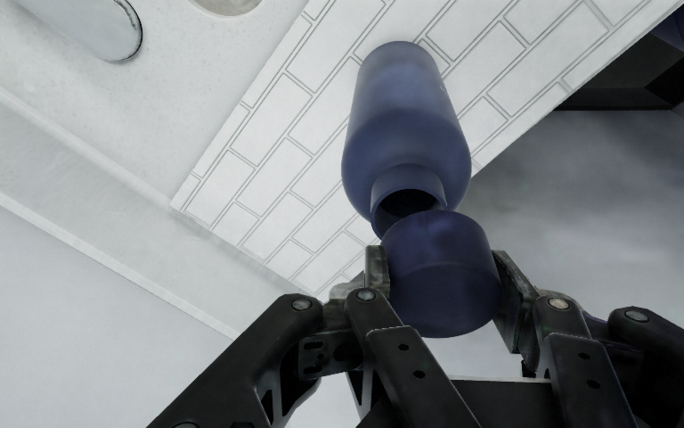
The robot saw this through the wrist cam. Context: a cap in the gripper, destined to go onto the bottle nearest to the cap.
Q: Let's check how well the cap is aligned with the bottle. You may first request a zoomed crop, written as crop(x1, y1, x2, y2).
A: crop(320, 100, 550, 330)
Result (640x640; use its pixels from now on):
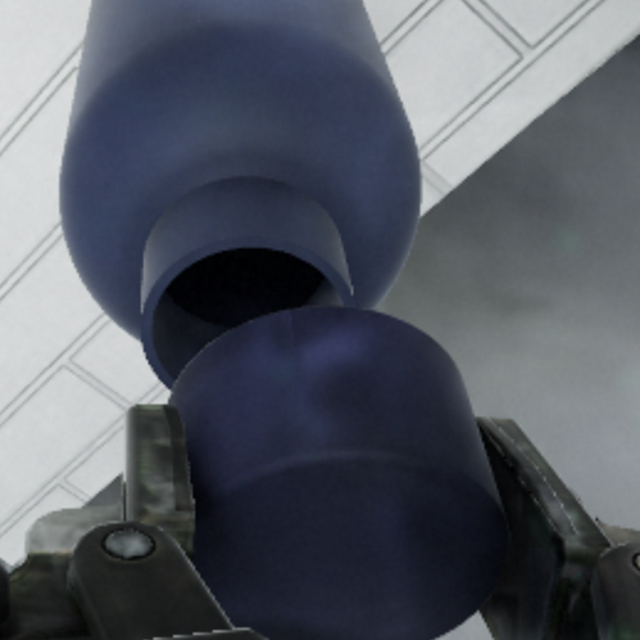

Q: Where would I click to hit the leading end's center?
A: (312, 415)

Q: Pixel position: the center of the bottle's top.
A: (248, 331)

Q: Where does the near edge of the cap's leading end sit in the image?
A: (302, 302)

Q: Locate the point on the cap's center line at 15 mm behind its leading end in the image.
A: (325, 495)

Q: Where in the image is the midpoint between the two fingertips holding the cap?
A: (311, 467)

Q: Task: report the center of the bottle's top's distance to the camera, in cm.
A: 20.3 cm

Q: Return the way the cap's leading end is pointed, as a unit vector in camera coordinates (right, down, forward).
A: [0.04, -0.65, 0.76]

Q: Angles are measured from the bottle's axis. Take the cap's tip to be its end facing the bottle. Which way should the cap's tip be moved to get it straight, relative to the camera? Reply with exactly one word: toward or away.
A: away

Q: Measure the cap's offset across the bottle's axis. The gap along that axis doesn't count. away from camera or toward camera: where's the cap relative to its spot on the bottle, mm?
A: toward camera, 5 mm

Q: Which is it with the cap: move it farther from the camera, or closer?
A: Move it farther from the camera, 5 mm.
